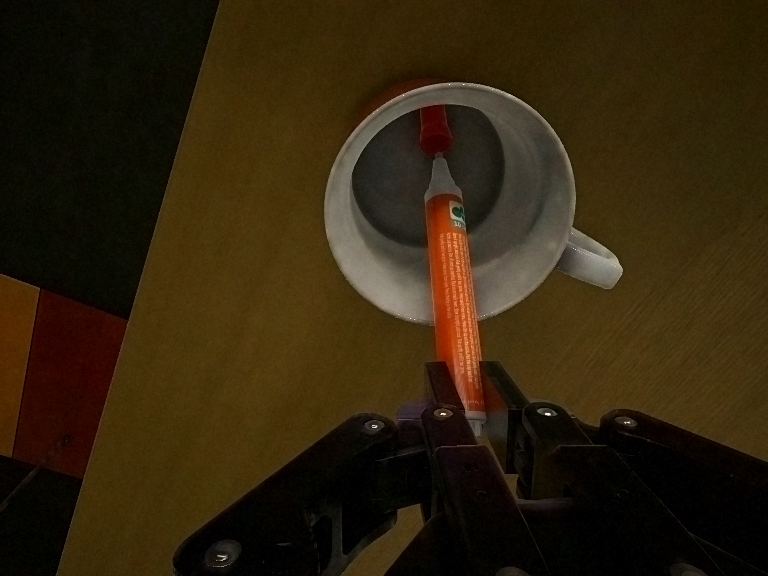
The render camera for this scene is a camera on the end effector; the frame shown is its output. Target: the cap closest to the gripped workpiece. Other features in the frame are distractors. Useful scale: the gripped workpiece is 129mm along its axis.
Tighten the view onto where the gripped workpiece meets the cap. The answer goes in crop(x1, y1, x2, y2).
crop(390, 120, 500, 230)
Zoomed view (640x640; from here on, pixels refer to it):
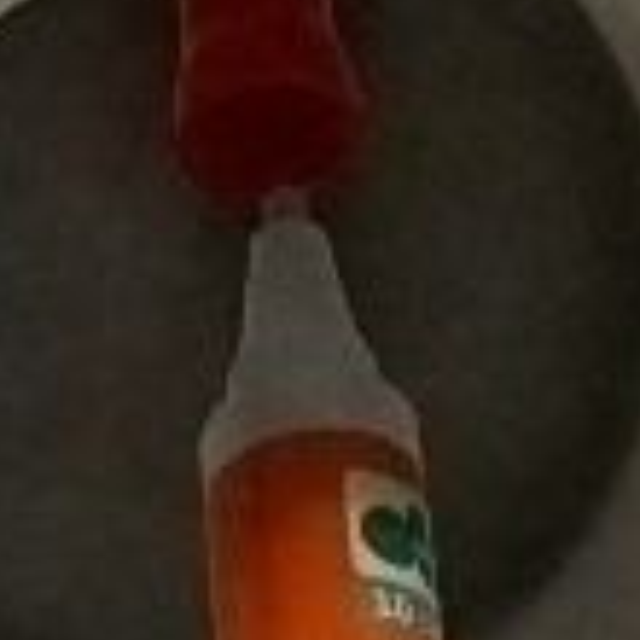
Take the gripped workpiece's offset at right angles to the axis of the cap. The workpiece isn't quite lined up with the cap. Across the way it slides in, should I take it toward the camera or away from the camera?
toward
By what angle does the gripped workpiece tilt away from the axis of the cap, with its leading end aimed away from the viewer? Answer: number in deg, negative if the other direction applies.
4
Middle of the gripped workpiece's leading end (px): (283, 197)
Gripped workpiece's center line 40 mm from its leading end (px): (324, 601)
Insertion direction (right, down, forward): [-0.04, -0.91, 0.41]
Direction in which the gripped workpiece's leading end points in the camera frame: [-0.02, -0.89, 0.46]
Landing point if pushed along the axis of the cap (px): (279, 154)
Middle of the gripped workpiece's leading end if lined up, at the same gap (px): (273, 183)
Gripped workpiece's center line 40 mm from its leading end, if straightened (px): (329, 619)
